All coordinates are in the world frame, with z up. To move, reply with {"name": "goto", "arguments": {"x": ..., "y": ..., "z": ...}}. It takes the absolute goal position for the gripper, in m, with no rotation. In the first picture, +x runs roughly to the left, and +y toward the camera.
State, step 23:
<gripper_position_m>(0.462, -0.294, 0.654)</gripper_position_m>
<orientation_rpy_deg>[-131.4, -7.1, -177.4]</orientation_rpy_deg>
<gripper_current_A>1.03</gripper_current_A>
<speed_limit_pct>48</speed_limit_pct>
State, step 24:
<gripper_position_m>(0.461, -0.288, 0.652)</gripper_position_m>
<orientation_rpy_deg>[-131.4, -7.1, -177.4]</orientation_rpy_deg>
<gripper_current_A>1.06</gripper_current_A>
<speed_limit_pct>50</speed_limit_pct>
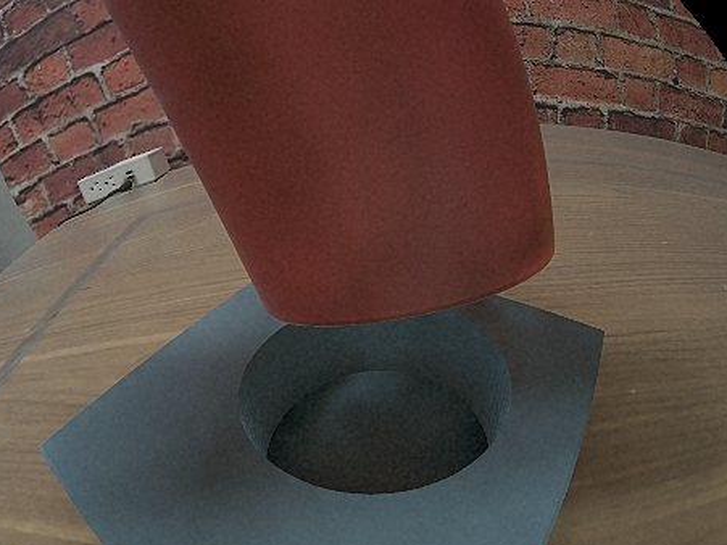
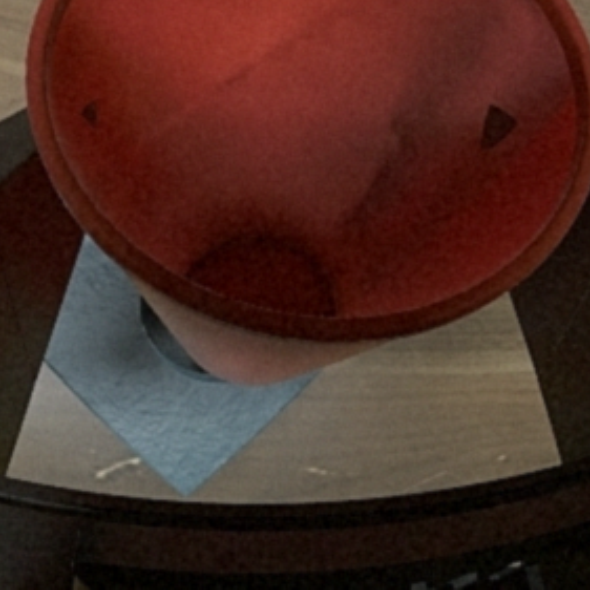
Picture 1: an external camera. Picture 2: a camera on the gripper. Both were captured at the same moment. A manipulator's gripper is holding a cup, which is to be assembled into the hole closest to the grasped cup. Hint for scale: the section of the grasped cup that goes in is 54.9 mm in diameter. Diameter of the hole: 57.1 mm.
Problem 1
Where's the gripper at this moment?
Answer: (0.461, -0.288, 0.652)
